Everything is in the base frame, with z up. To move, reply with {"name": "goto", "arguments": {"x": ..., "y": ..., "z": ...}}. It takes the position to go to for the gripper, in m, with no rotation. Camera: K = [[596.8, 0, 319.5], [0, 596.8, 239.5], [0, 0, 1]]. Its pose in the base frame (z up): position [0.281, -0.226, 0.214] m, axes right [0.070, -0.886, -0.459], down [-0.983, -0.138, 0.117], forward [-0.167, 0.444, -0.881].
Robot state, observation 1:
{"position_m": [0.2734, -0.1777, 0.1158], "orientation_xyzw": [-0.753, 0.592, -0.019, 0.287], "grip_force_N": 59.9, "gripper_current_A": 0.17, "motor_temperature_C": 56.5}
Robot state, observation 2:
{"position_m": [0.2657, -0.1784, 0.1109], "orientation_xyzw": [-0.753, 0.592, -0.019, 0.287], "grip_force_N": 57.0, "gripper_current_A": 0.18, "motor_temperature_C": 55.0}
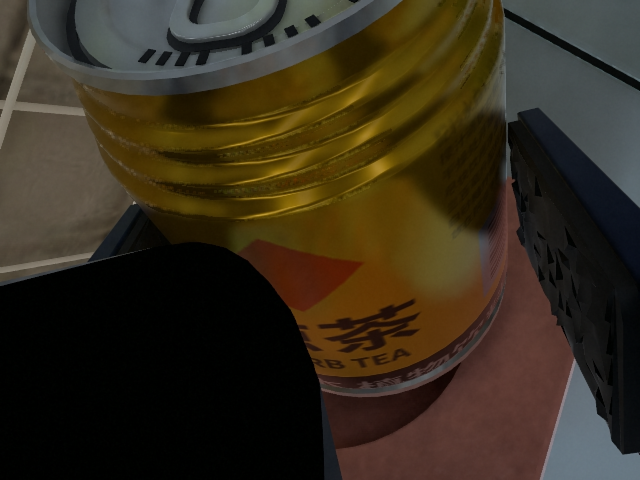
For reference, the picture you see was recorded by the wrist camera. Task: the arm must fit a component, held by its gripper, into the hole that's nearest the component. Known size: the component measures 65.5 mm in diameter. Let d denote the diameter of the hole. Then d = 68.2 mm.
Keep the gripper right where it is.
{"name": "goto", "arguments": {"x": 0.2657, "y": -0.1784, "z": 0.1109}}
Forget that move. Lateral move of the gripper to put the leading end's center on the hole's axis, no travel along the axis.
{"name": "goto", "arguments": {"x": 0.2579, "y": -0.1708, "z": 0.1185}}
